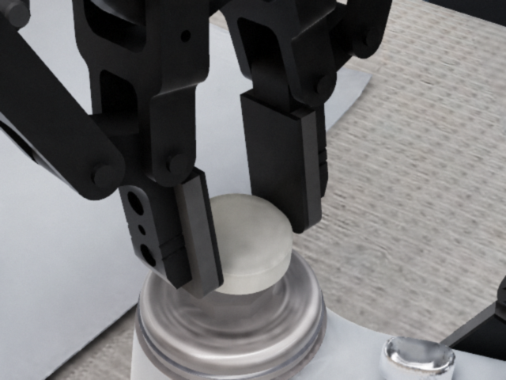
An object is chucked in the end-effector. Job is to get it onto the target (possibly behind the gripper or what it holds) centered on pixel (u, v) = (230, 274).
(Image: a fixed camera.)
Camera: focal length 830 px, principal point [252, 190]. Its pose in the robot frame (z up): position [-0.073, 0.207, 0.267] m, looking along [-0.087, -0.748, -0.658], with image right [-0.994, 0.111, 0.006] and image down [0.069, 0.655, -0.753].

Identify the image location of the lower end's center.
[236, 251]

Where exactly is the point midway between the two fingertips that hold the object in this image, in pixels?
[237, 227]

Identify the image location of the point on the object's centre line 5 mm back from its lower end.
[237, 239]

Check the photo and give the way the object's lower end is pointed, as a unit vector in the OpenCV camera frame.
[-0.05, 0.71, 0.70]

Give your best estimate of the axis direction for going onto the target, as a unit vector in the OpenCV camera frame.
[-0.01, 0.75, 0.66]

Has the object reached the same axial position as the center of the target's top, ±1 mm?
no

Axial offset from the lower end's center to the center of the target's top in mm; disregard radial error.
7.2 mm

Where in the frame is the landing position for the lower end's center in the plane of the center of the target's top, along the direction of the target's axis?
[236, 269]

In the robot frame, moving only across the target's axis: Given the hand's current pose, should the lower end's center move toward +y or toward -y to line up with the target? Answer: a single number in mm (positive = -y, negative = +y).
-1.9

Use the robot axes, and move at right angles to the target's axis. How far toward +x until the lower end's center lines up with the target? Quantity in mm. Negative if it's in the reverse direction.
2.0

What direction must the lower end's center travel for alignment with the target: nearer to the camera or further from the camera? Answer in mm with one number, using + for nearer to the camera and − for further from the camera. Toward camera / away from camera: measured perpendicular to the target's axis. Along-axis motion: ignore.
2.0

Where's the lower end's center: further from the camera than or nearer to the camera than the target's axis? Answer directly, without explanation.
further

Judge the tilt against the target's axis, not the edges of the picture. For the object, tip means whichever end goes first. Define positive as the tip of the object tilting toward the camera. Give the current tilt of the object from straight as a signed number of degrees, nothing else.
-4

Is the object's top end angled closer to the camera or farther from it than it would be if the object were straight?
It's angled closer to the camera.

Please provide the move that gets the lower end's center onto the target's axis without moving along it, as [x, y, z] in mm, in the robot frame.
[2.0, 1.9, 0.0]

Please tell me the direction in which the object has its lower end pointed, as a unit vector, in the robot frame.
[0.04, -0.07, -1.00]

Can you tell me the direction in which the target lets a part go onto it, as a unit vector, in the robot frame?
[0.00, 0.00, -1.00]

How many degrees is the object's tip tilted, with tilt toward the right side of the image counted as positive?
-3°

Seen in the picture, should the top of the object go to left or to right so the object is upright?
left

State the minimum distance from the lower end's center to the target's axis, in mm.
2.7 mm
